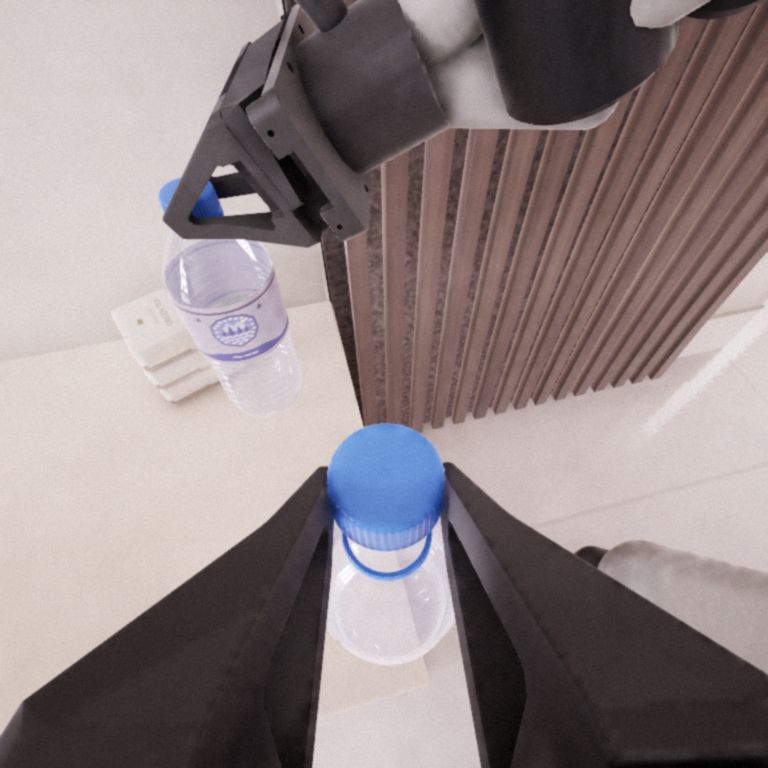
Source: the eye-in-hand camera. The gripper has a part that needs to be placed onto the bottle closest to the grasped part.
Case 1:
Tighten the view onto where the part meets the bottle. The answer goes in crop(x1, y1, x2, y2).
crop(300, 430, 490, 620)
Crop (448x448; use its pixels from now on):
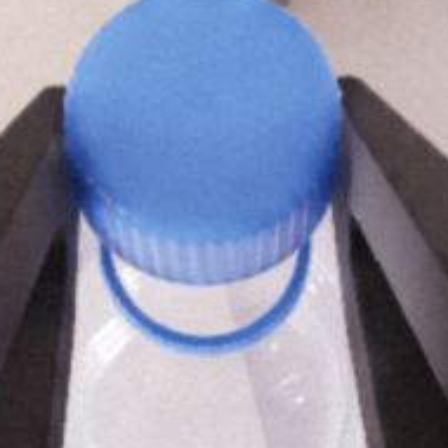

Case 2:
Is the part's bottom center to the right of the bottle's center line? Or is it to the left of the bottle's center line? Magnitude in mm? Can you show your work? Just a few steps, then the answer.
Bottom at [203, 150], bottle at [204, 212]
Gap along the axis ≈ 22.6 mm
Pushed straight on, it lands at [205, 213]
Its miss has a component of 1.0 px to the right
Scale that way ≈ 7.75 px/mm
Offset = 1.0 / 7.75 = 0.1 mm
Answer: right, 0.1 mm

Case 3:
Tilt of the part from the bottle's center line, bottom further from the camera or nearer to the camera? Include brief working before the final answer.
If it were straight, the part would be seen about 20° from end-on
It's seen about 22° from end-on
Its top leans 22 - 20 = 2° further from the camera, so its bottom points nearer to the camera
Answer: nearer

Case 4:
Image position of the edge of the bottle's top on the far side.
[201, 117]

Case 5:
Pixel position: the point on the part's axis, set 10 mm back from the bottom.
[202, 112]

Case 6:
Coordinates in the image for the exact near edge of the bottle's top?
[206, 317]

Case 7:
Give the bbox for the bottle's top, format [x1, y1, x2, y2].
[106, 119, 302, 315]

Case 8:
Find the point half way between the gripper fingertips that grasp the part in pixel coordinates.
[202, 124]

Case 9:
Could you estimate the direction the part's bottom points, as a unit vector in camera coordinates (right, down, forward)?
[0.02, 0.60, 0.80]

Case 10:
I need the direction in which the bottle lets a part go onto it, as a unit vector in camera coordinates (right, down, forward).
[0.01, 0.57, 0.82]

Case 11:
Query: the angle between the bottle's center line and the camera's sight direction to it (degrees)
17°

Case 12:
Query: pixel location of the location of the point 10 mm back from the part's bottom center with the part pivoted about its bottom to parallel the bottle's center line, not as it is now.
[203, 115]

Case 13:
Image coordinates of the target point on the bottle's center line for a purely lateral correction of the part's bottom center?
[202, 149]
